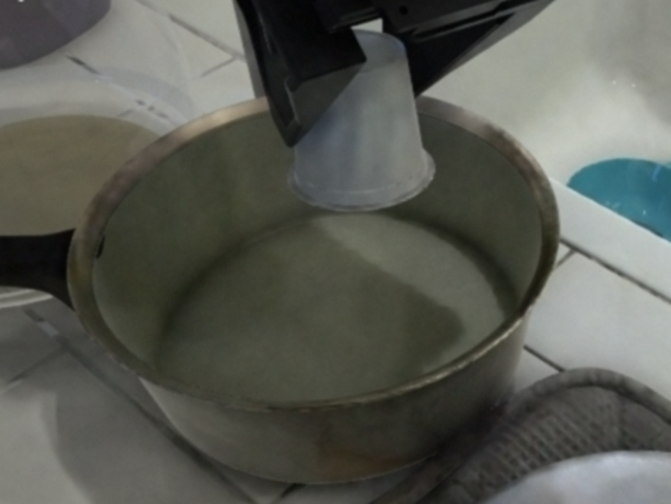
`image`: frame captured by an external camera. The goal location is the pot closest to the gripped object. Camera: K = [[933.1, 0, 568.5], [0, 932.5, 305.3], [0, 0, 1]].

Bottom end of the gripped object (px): (362, 172)
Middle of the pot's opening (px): (323, 222)
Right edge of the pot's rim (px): (548, 189)
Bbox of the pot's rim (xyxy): [72, 90, 554, 404]
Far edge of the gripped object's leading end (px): (354, 138)
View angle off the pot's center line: 49°
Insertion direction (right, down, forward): [-0.04, 0.68, 0.73]
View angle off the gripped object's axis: 60°
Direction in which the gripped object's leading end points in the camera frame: [-0.02, 0.78, 0.62]
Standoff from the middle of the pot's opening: 5.0 mm
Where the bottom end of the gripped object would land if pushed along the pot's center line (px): (363, 183)
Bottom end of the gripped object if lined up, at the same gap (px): (321, 211)
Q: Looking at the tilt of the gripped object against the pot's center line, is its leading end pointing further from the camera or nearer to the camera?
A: Nearer
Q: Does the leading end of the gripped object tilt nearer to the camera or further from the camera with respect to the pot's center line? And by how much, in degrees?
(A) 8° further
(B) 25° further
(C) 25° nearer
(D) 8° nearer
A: D
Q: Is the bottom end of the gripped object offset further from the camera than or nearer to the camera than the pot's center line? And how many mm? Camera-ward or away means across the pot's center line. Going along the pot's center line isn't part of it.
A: Further, 18.0 mm
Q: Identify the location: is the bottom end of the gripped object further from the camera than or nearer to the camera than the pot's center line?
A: Further
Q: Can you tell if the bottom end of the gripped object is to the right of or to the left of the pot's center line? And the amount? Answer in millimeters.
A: Right, 16.2 mm
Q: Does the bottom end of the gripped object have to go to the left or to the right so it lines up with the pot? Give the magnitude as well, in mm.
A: Left, 16.2 mm
